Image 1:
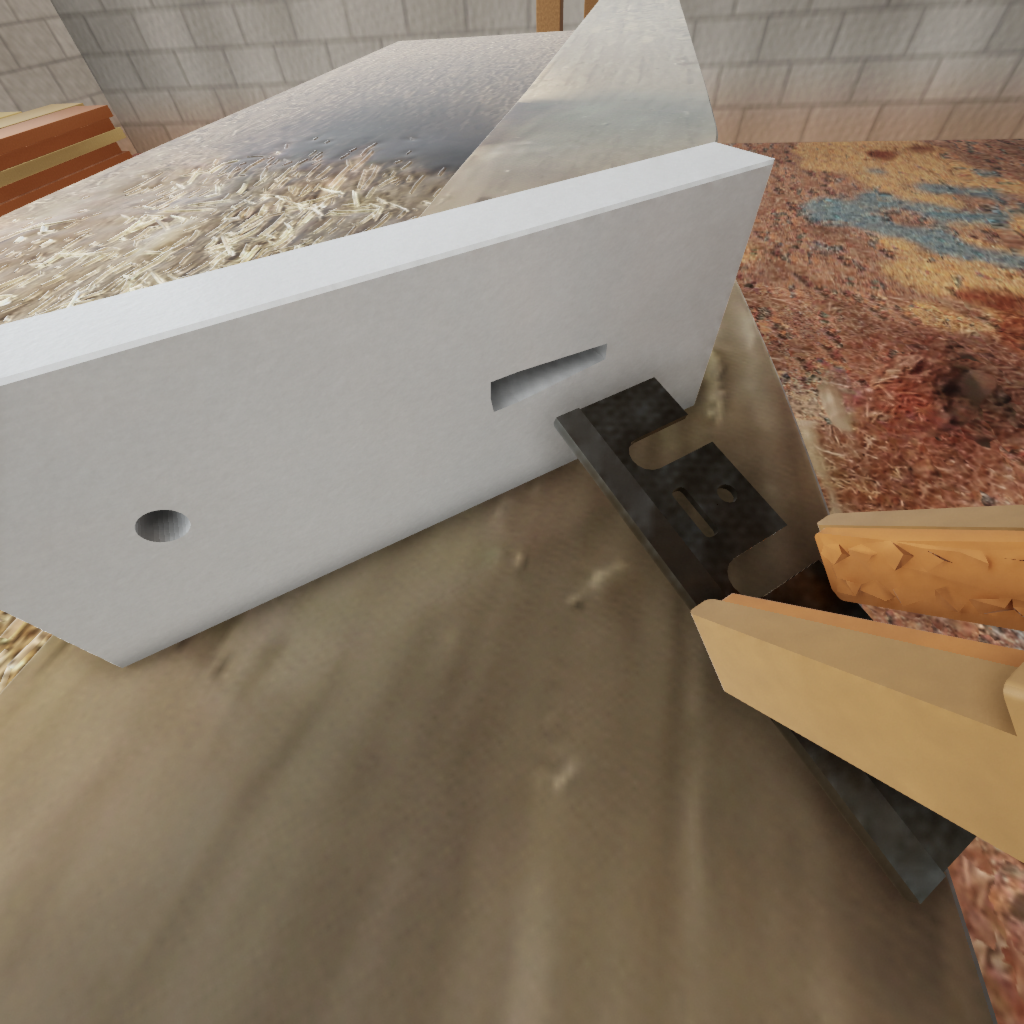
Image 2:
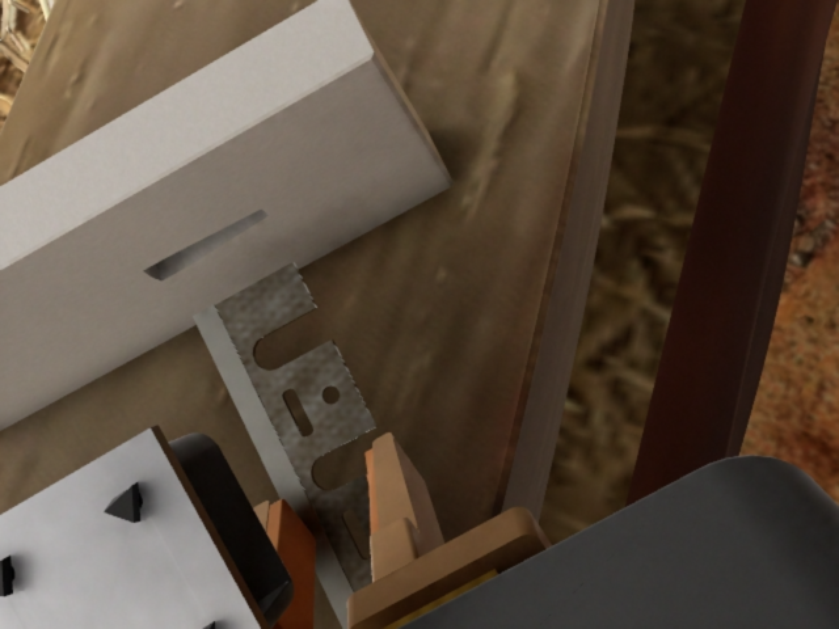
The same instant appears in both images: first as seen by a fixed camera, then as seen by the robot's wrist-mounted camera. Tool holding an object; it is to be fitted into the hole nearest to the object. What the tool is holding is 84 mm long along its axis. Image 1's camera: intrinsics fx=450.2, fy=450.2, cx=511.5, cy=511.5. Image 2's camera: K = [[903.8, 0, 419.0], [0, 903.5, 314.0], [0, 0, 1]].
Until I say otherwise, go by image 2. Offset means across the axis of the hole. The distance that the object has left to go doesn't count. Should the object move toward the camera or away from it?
away

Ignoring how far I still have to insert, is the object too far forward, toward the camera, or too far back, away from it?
It's too far forward.

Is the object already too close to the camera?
Yes

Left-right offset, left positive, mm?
-4 mm

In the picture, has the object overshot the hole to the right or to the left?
It has overshot to the right.

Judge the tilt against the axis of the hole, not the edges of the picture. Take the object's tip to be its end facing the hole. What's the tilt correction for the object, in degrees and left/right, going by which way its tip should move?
5° right

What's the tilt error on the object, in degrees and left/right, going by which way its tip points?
5° left

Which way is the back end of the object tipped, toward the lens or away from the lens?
Away from the lens

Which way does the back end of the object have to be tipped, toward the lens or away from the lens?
Toward the lens
